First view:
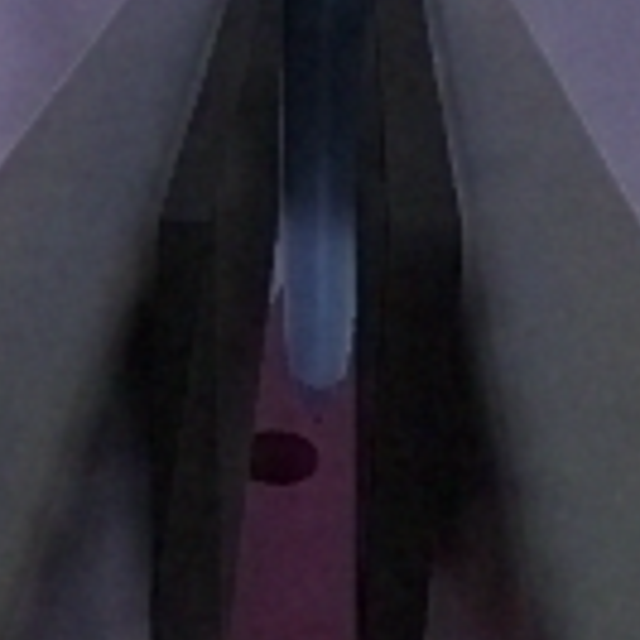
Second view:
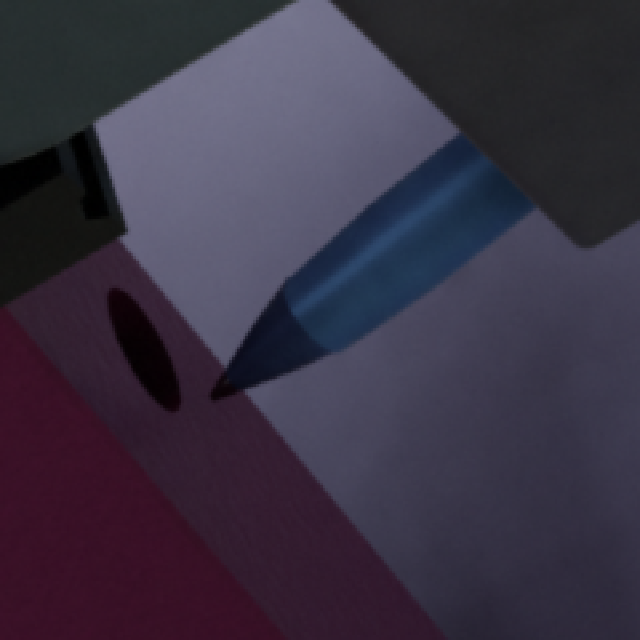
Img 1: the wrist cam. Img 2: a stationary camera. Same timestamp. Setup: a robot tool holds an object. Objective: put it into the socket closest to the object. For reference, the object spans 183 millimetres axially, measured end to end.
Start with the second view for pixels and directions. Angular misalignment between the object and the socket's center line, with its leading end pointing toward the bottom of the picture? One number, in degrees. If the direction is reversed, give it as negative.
10

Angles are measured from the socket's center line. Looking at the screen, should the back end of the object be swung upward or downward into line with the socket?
downward

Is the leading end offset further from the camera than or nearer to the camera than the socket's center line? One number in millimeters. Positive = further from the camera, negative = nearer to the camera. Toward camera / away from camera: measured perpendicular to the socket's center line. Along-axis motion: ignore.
0

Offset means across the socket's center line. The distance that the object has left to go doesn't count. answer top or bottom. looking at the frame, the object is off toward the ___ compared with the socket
bottom

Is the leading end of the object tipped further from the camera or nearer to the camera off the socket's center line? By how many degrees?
further, 7°

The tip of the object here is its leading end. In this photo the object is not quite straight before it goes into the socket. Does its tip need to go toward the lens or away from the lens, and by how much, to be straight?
Toward the lens, 7°
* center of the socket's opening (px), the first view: (276, 456)
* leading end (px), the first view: (316, 423)
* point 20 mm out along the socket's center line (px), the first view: (288, 295)
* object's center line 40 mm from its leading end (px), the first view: (316, 114)
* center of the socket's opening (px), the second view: (144, 349)
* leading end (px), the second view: (211, 398)
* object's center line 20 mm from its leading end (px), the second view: (441, 211)
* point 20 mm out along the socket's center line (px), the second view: (413, 205)
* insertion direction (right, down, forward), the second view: [-0.88, 0.47, 0.11]
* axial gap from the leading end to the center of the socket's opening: 3 mm
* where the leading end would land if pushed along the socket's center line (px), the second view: (177, 416)
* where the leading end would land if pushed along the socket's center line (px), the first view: (314, 442)

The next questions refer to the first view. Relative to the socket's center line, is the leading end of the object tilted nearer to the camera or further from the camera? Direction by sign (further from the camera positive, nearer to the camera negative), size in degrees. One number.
12

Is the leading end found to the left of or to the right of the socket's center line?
right

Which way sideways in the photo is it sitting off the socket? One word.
right
